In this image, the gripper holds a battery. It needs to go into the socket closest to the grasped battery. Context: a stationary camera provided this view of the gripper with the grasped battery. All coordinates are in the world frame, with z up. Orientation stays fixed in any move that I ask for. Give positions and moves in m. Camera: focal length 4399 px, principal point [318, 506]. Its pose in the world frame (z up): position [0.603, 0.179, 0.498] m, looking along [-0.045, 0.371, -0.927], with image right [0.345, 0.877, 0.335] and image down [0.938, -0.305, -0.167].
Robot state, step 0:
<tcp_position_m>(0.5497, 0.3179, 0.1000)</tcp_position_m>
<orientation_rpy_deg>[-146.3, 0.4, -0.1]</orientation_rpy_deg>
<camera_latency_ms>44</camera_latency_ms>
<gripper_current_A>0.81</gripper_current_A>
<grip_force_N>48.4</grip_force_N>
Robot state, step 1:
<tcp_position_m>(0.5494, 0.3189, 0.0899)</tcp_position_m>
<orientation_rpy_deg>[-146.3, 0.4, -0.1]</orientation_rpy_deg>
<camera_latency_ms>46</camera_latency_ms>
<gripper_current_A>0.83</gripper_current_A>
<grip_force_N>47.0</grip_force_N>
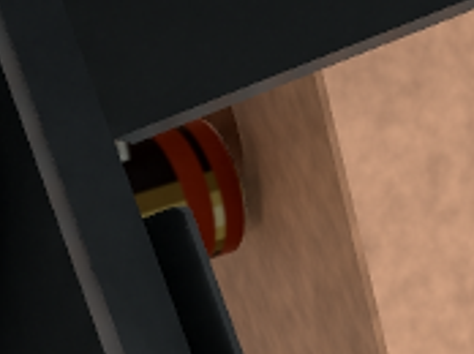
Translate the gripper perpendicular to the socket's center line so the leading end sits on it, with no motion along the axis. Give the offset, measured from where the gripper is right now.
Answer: (-0.0059, 0.0000, -0.0025)
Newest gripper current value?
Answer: 0.83 A
